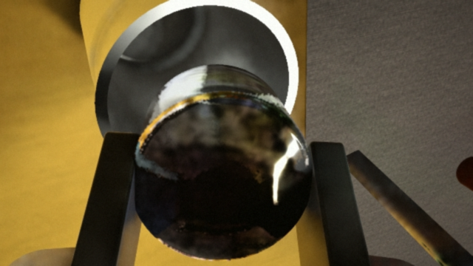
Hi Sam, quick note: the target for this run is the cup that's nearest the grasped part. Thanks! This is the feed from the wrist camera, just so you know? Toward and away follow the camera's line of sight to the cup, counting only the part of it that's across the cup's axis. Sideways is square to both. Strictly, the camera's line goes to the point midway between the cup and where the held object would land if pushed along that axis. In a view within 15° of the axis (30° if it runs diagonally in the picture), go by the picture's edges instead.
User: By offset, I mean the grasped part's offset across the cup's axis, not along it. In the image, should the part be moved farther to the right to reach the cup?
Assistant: Yes
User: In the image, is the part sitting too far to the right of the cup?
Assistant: No
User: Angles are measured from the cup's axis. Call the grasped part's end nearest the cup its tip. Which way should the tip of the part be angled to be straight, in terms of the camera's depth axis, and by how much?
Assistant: Toward the camera, 18°
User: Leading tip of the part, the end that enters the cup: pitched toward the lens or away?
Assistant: Away
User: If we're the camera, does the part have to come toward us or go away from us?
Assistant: toward us
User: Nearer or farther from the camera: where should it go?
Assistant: nearer
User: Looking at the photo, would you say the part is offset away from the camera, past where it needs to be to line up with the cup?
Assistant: Yes
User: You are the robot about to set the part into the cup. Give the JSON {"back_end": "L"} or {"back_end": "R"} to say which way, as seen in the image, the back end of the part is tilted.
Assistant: {"back_end": "L"}
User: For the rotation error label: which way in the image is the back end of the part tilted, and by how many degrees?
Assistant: Left, 8°
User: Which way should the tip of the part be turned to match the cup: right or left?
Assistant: Left
